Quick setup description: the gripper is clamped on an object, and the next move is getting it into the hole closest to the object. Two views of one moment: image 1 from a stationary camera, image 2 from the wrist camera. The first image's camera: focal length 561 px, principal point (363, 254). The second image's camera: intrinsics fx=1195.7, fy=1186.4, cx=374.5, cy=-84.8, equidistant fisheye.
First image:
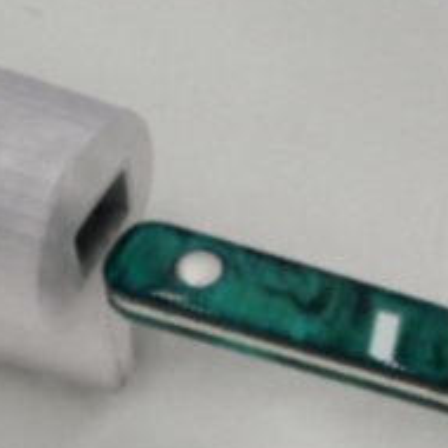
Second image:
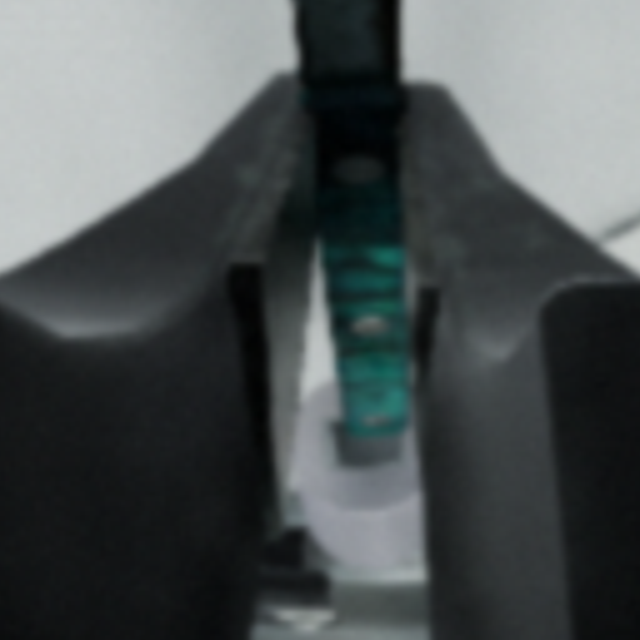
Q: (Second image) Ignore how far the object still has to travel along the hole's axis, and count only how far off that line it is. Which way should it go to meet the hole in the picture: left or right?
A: Left
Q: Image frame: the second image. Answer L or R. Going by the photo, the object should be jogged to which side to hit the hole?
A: L
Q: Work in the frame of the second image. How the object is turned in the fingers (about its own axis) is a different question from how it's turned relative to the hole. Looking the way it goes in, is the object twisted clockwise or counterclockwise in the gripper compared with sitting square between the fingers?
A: It's twisted counterclockwise in the gripper.
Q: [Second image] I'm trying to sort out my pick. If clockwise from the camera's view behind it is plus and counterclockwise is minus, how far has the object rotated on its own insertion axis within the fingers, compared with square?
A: -5°
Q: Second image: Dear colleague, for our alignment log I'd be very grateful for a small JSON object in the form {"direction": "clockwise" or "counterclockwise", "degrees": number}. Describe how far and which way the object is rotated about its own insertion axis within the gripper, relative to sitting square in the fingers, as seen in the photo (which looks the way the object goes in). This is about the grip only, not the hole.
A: {"direction": "counterclockwise", "degrees": 5}
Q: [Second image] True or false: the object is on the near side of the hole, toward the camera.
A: False
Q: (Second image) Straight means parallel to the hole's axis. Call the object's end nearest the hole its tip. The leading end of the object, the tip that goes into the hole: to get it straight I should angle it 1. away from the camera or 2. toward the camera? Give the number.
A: 2
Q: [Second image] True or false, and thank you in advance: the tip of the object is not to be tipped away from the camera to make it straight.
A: True
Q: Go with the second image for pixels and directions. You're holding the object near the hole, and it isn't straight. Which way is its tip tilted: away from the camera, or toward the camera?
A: away
